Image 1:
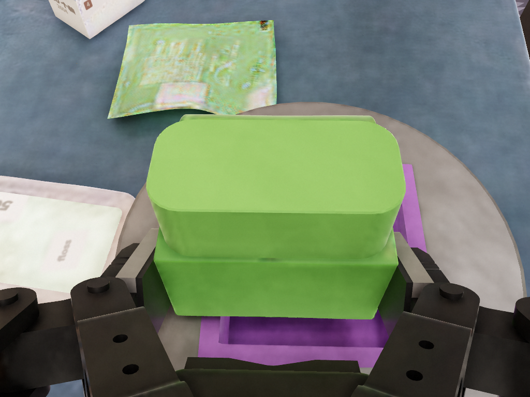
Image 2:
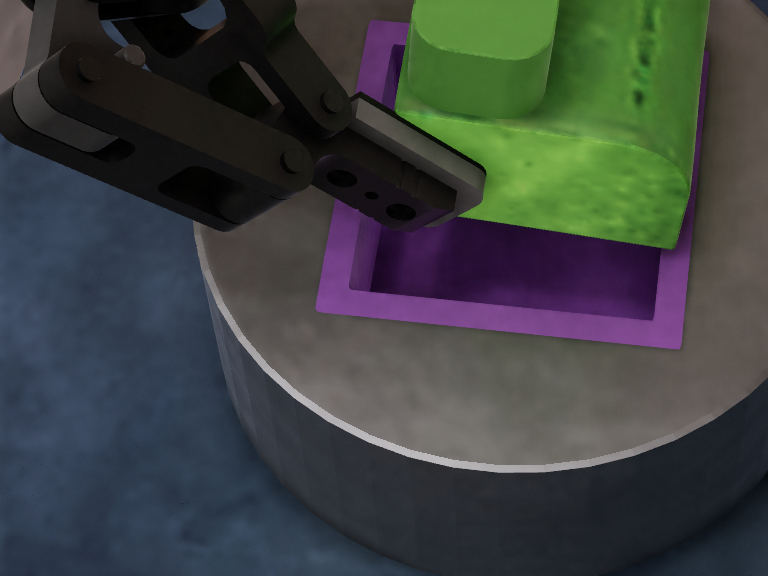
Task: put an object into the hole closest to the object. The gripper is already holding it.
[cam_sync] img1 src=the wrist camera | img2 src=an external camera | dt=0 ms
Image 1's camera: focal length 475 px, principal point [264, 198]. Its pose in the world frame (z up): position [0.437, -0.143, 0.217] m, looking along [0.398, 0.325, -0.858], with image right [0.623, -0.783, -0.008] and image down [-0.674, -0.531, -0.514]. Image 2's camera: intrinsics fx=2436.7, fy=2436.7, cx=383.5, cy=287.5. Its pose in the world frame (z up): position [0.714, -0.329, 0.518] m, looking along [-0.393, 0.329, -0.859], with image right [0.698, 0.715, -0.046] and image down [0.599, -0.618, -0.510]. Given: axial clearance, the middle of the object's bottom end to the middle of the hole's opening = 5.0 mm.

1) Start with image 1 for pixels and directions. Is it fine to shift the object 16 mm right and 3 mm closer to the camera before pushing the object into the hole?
No. Tilt the object's tail end 4.6° closer to the camera, pivoting on its lower end. Then make that move, and guide it straight in.
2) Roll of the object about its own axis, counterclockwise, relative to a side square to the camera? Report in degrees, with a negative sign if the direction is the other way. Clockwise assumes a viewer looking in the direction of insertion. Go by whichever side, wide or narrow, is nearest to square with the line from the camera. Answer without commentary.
-0.7
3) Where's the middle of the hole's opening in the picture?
[316, 252]
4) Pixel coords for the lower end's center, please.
[275, 233]
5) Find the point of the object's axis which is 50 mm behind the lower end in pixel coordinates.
[276, 138]
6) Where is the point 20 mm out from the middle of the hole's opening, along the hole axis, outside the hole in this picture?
[322, 227]
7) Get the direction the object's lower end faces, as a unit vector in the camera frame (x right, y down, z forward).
[0.02, 0.58, 0.81]
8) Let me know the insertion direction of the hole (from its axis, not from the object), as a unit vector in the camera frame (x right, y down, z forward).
[0.01, 0.51, 0.86]
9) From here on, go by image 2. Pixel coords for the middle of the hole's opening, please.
[517, 177]
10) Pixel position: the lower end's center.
[548, 111]
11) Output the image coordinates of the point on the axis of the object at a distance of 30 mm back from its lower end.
[561, 32]
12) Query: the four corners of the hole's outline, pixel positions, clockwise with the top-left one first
[391, 43], [680, 70], [653, 321], [347, 289]
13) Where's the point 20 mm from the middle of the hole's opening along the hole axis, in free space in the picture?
[517, 126]
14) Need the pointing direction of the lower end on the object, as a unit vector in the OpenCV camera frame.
[-0.04, 0.51, 0.86]
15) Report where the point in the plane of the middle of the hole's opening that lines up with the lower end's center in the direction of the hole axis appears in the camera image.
[547, 124]
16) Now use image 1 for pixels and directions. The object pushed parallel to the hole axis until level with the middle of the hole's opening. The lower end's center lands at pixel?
[275, 239]
